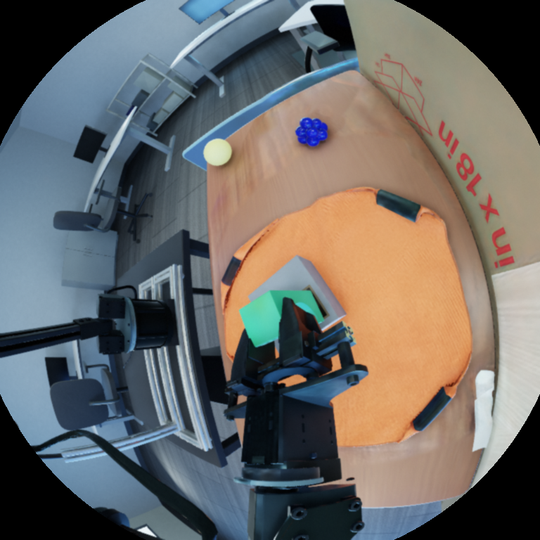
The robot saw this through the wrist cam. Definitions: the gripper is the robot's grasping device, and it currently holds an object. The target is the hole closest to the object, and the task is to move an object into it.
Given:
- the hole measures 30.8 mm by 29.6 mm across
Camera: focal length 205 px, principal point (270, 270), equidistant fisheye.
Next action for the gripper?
Tilt the object's back end 5° towards the camera, pivoting on its leading end. Twist it 8° counterclockwise, as seen from its back end. Shift the object 2 mm up in the image. Then push it straight in.
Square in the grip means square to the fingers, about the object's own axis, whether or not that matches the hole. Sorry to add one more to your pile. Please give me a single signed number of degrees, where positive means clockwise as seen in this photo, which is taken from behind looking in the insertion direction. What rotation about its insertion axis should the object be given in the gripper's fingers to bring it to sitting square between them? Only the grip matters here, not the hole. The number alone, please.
-6
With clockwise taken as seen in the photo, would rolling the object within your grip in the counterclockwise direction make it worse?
No
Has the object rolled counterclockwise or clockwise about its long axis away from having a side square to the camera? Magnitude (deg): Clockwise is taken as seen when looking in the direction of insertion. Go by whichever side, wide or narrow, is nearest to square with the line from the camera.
counterclockwise, 15°
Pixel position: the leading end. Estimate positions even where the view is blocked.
(303, 312)
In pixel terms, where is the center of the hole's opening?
(304, 310)
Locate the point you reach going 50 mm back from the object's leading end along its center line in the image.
(269, 319)
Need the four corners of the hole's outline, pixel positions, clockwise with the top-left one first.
(283, 306), (309, 287), (327, 314), (299, 333)
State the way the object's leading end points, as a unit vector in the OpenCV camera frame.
[0.59, 0.09, 0.80]
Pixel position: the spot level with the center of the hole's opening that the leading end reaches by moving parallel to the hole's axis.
(305, 312)
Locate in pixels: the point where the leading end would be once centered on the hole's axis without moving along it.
(302, 310)
